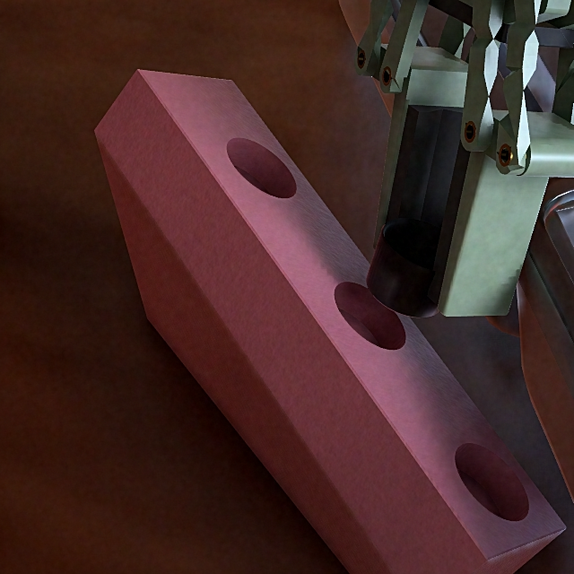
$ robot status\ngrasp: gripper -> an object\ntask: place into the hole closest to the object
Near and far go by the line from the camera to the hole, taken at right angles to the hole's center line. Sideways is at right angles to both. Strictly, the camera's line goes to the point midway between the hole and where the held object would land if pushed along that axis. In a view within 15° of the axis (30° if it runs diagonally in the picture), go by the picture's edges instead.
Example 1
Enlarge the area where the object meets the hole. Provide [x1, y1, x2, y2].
[270, 200, 470, 400]
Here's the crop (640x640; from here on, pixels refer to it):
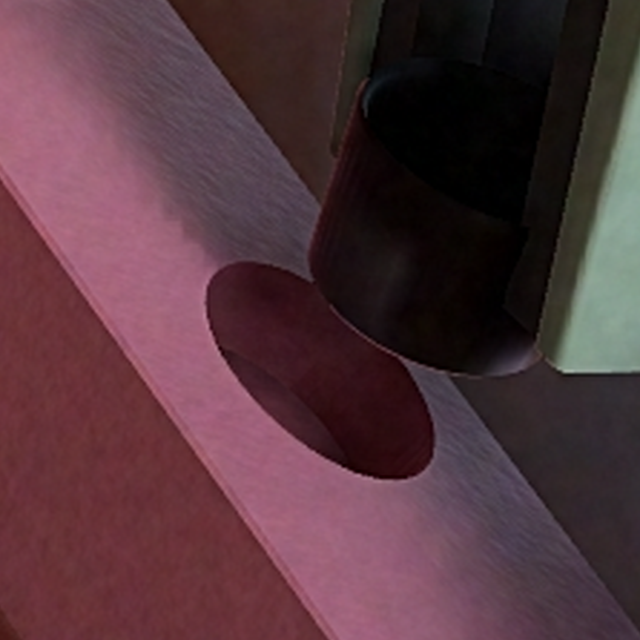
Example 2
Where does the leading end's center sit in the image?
(424, 303)
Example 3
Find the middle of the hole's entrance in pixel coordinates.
(321, 369)
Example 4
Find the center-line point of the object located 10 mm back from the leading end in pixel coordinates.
(462, 221)
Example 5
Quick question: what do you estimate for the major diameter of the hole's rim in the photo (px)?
287
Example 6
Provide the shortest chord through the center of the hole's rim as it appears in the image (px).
134
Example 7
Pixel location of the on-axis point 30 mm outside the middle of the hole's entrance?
(511, 165)
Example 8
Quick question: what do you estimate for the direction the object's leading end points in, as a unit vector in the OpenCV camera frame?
[-0.32, 0.79, 0.53]
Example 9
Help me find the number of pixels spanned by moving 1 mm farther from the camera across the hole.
4.8
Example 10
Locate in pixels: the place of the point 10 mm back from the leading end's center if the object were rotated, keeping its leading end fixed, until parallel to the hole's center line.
(488, 235)
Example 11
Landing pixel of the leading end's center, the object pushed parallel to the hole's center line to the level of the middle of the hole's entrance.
(357, 374)
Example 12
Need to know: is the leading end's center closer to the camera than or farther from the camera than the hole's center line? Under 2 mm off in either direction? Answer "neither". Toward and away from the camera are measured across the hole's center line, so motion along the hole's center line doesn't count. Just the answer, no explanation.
Farther
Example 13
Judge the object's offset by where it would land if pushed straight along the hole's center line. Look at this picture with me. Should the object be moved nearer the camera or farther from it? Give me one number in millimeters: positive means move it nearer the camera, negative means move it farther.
+4 mm
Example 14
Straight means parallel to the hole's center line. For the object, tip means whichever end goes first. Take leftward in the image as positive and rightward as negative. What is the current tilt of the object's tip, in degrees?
-16°
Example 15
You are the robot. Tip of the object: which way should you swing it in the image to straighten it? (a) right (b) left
b
